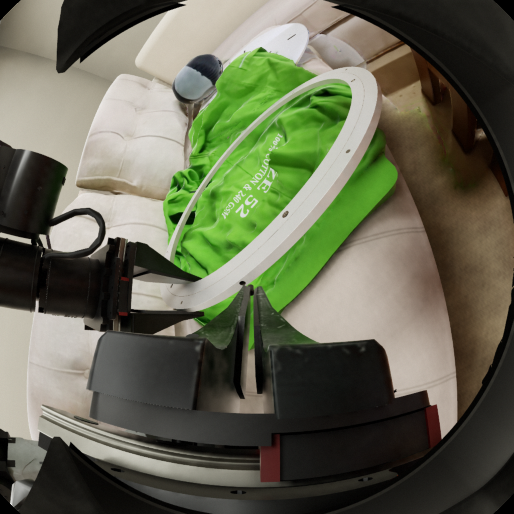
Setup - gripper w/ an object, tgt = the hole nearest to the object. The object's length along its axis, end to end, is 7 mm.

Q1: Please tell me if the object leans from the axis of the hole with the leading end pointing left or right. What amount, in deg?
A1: 0 degrees
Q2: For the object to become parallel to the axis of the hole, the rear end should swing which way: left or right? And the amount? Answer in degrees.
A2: 0 degrees
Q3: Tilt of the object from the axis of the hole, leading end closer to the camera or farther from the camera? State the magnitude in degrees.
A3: Hard to tell from this view: probably between 3 degrees farther and 38 degrees farther. A closer look or another angle would help.
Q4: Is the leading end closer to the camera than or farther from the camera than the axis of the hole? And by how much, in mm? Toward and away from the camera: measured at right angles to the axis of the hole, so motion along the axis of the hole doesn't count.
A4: 3 mm closer
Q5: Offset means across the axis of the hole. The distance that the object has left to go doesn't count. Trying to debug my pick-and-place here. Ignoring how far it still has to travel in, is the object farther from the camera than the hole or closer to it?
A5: Closer
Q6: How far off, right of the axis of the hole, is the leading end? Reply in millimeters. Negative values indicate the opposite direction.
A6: +5
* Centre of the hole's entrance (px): (242, 283)
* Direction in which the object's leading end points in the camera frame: [-0.05, -0.49, 0.87]
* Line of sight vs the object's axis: 37 degrees
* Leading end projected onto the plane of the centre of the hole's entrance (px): (250, 280)
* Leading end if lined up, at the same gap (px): (242, 289)
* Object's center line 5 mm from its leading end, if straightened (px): (250, 292)
